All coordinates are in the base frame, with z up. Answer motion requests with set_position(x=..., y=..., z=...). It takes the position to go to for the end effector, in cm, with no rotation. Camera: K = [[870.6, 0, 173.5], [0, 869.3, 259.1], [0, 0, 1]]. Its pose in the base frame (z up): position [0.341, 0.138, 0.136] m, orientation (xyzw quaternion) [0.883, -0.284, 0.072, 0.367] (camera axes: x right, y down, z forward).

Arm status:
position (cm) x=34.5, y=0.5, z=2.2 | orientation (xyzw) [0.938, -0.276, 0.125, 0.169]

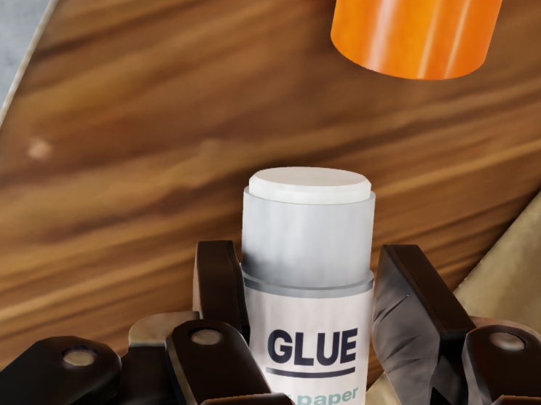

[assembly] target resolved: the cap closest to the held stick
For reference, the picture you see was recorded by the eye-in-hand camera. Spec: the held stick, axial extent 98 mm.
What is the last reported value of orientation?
[0.938, -0.276, 0.125, 0.169]
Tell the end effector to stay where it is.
set_position(x=34.5, y=0.5, z=2.2)
